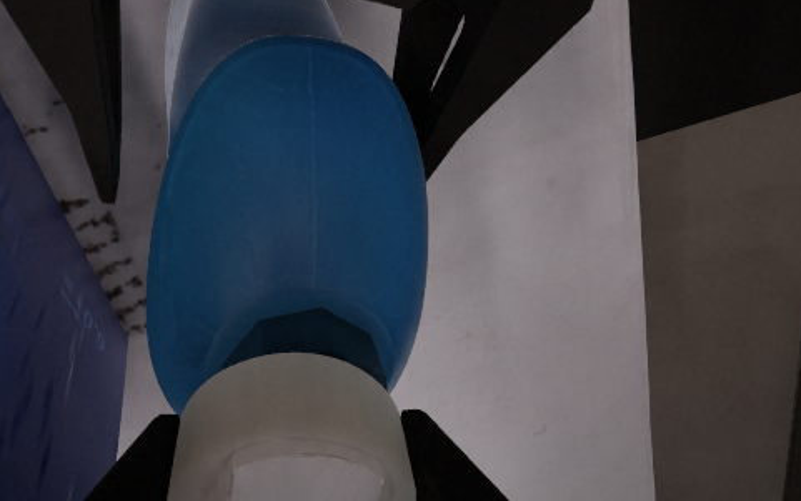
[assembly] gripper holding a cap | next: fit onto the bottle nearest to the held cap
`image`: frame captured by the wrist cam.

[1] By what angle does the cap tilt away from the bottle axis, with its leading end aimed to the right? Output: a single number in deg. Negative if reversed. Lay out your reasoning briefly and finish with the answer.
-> Leading end at (290, 439)
10 mm back along its center line: (291, 499)
If it were straight, that would be at (300, 497)
The difference has a component of 8.8 px to the left
At about 7.82 px/mm, that's 8.8 / 7.82 = 1.1 mm
Its rear end leans asin(1.1 / 10) = 6° that way, so its leading end points to the right
Final answer: 6

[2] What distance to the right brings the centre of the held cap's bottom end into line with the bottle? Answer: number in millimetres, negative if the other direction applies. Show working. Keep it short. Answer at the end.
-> Leading end at (290, 439), bottle at (311, 419)
Gap along the axis ≈ 8.4 mm
Pushed straight on, it lands at (283, 397)
Its miss has a component of 23.4 px to the left
Scale that way ≈ 6.58 px/mm
Offset = 23.4 / 6.58 = 3.6 mm
Final answer: 3.6

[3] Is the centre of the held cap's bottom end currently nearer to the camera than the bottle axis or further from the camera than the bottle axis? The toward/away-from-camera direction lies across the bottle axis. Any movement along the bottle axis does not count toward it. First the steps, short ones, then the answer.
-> Leading end at (290, 439), bottle at (311, 419)
Gap along the axis ≈ 8.4 mm
Pushed straight on, it lands at (283, 397)
Its miss has a component of 27.2 px nearer to the camera
Scale that way ≈ 5.0 px/mm
Offset = 27.2 / 5.0 = 5.4 mm
Final answer: Nearer

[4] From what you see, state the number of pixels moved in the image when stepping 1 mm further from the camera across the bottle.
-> 4.9

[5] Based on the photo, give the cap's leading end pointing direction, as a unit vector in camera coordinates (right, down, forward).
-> [-0.04, -0.45, 0.89]
